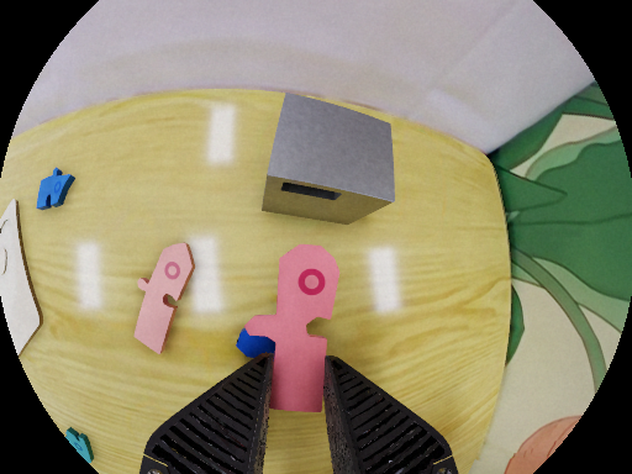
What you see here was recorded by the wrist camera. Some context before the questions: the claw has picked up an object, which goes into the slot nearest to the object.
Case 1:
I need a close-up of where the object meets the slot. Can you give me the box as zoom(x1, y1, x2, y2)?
zoom(150, 130, 480, 460)
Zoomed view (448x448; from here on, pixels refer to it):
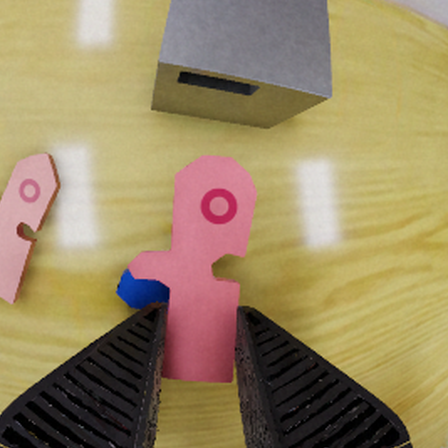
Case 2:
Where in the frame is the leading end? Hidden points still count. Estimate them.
(217, 158)
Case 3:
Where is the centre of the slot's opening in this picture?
(218, 84)
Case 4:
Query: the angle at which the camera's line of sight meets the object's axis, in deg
74°
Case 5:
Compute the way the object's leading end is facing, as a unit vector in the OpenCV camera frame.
[0.09, -0.94, 0.32]
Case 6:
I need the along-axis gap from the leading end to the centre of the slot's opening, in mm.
24.0 mm
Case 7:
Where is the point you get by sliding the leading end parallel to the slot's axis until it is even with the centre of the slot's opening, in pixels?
(225, 83)
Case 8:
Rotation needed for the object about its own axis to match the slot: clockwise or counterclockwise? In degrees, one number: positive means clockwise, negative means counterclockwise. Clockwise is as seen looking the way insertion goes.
11
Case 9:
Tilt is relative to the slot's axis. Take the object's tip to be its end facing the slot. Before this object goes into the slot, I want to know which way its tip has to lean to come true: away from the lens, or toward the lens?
Toward the lens
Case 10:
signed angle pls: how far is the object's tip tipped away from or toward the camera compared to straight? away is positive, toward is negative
+8°
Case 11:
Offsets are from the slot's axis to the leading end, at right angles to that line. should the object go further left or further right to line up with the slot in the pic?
further left
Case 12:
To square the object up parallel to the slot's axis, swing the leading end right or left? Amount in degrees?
0°
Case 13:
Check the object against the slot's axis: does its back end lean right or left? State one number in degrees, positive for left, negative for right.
0
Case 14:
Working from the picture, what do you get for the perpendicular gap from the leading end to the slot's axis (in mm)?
2.5 mm
